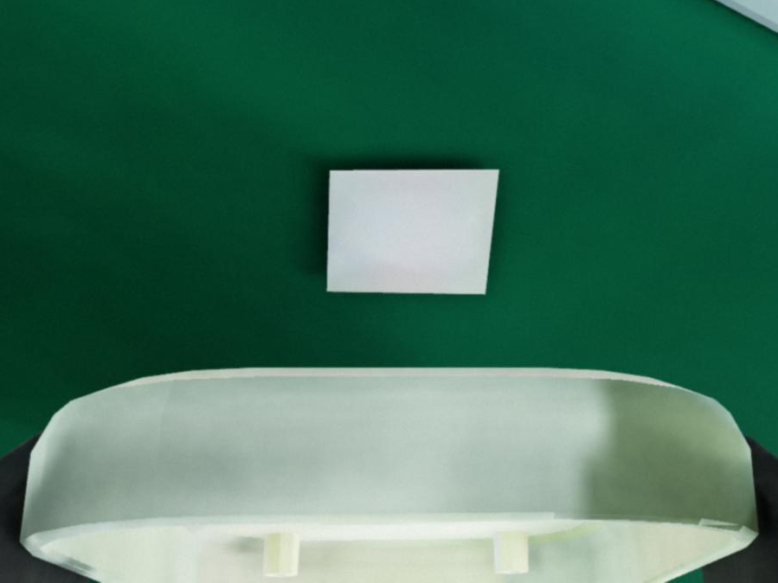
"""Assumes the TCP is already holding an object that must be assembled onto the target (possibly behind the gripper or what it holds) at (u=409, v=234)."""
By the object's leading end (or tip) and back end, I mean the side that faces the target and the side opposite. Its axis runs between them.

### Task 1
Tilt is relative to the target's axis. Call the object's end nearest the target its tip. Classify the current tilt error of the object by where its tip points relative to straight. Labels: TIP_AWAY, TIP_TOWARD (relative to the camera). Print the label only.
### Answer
TIP_TOWARD

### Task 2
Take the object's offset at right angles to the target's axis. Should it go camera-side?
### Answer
No.

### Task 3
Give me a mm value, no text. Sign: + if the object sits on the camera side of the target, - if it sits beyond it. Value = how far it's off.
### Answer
7

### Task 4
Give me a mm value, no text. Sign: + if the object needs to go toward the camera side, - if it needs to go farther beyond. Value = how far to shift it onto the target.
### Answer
-7
